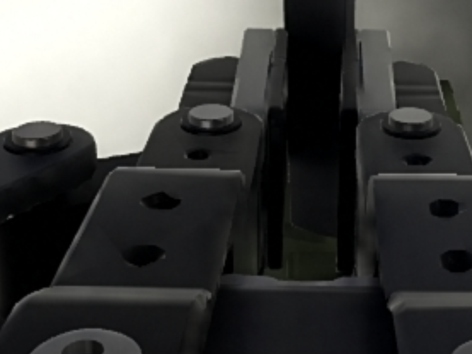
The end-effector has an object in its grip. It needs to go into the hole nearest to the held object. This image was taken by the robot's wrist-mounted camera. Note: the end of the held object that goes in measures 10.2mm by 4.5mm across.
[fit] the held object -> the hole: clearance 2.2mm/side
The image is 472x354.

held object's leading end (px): (320, 233)
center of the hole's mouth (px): (333, 266)
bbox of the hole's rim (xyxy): [286, 251, 381, 282]
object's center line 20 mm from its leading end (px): (322, 120)
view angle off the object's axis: 59°
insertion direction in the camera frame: [-0.03, 0.94, 0.35]
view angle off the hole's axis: 58°
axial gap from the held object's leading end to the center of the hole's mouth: 2 mm
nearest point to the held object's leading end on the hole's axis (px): (334, 257)
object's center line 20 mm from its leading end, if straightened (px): (322, 120)

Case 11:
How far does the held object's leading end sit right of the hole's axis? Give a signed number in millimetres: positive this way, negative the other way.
-2

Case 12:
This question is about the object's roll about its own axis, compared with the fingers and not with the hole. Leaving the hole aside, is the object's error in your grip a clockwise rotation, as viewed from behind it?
Yes

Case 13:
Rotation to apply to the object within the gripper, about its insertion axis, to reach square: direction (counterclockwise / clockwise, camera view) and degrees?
counterclockwise, 26°

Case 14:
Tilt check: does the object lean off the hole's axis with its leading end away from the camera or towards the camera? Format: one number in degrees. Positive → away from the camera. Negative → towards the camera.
+1

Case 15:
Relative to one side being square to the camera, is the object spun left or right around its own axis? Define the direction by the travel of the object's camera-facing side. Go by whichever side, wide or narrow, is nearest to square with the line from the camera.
left

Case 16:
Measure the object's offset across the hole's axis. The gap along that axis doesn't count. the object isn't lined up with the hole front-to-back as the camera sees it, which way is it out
back, away from the camera

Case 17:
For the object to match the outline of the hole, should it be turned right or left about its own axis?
right

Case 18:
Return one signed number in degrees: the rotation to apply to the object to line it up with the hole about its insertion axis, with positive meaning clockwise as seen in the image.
-27
